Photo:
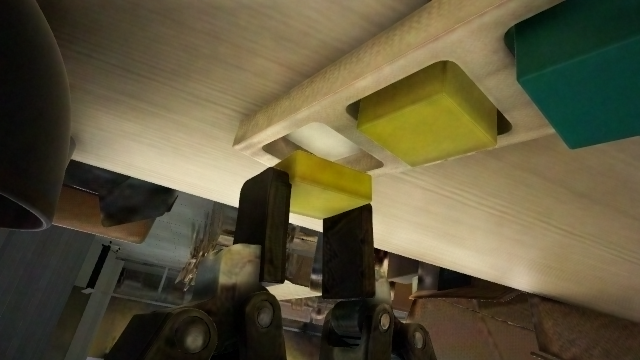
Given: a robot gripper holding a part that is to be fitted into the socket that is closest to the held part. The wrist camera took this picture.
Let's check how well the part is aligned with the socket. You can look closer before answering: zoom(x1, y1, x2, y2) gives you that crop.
zoom(210, 0, 460, 250)
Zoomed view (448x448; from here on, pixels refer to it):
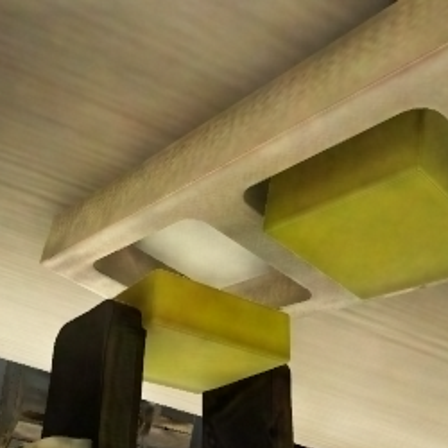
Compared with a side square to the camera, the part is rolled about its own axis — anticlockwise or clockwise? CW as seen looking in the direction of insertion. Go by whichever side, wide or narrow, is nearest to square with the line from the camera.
clockwise
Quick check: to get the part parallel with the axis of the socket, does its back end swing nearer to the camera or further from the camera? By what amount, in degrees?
0°
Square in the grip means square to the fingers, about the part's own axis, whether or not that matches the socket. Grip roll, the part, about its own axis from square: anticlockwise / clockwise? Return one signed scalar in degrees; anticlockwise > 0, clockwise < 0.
5
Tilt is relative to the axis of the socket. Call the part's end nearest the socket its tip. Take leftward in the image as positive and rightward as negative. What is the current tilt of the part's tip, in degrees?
8°
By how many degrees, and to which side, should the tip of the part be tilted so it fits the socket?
8° to the right
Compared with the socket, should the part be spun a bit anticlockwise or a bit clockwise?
clockwise
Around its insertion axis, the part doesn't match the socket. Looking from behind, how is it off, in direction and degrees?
Counter-clockwise by 6°
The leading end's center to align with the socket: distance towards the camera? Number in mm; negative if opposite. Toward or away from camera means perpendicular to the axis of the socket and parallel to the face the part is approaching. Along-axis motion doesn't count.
-11.6
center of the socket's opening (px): (200, 281)
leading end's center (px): (182, 315)
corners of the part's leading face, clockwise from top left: (78, 317), (157, 264), (292, 312), (201, 352)
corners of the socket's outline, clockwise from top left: (86, 265), (192, 214), (319, 297), (205, 328)
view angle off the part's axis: 67°
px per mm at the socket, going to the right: 4.2
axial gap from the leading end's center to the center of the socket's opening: 14.5 mm
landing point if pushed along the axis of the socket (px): (195, 255)
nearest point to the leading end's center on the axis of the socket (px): (188, 337)
